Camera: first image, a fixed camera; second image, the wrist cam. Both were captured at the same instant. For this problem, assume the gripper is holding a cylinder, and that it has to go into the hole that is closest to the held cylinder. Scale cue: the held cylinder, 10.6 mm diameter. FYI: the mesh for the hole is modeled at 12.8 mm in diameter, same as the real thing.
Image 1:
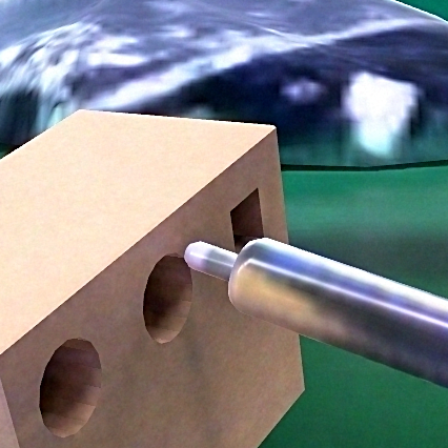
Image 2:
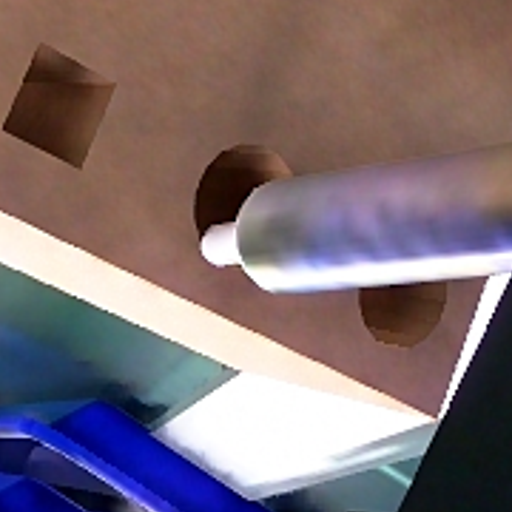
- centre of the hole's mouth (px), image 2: x=247, y=206
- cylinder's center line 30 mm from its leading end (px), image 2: x=433, y=217

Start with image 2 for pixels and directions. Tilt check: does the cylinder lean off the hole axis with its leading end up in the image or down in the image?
down

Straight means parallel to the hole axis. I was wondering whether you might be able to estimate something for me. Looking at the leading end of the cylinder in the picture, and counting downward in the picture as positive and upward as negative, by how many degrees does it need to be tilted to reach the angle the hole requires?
-10°

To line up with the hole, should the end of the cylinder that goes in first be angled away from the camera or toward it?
away

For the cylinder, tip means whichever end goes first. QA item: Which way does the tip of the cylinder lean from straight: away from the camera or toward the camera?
The tip leans 4° toward the camera.
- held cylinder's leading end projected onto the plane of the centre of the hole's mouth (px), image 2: x=198, y=244
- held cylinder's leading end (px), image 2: x=211, y=246
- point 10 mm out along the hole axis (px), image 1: x=229, y=308

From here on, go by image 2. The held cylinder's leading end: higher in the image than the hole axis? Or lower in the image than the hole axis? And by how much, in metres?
lower, 0.0044 m

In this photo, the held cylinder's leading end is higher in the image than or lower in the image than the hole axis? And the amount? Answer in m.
lower, 0.0044 m
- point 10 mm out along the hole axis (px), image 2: x=306, y=213
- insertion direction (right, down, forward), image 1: [-0.86, -0.17, 0.48]
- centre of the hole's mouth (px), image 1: x=168, y=298

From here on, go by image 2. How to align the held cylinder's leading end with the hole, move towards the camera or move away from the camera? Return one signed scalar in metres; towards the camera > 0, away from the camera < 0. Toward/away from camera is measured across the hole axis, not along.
-0.0052
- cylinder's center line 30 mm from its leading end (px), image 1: x=385, y=321
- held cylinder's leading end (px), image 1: x=189, y=252
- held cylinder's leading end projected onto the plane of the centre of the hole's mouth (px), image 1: x=176, y=250
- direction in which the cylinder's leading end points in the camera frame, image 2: [-0.69, 0.11, 0.71]

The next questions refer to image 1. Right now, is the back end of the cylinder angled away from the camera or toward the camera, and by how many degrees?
Away from the camera, 5 degrees
